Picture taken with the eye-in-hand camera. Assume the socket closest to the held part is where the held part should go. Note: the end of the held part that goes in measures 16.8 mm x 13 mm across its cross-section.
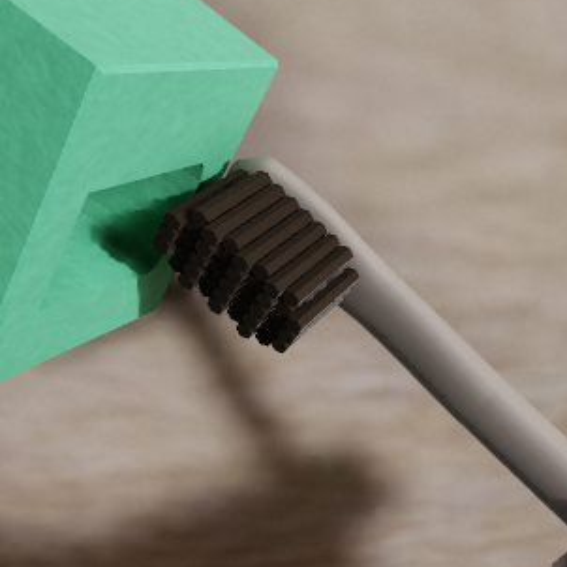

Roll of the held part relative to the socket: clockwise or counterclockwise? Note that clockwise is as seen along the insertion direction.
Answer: Counterclockwise
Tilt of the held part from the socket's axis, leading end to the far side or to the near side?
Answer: Near side
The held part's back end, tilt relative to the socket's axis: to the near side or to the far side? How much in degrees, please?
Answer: Far side, 6 degrees
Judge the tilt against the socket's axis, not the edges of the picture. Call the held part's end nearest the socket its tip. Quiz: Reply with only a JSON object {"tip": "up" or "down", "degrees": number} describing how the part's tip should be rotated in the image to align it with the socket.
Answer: {"tip": "down", "degrees": 5}
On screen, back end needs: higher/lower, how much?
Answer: Higher, 5°
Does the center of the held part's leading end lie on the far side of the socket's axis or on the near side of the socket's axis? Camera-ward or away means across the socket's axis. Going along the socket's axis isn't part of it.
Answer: Far side
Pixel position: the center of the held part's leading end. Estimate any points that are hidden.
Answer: [197, 190]
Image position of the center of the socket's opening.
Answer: [128, 233]
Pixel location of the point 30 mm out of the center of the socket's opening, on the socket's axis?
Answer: [342, 388]
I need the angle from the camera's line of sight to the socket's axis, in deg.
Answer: 68 degrees
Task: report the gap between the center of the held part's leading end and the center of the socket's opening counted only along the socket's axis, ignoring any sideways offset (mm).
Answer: 1.2 mm
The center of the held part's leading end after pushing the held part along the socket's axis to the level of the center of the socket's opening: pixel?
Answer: [189, 184]
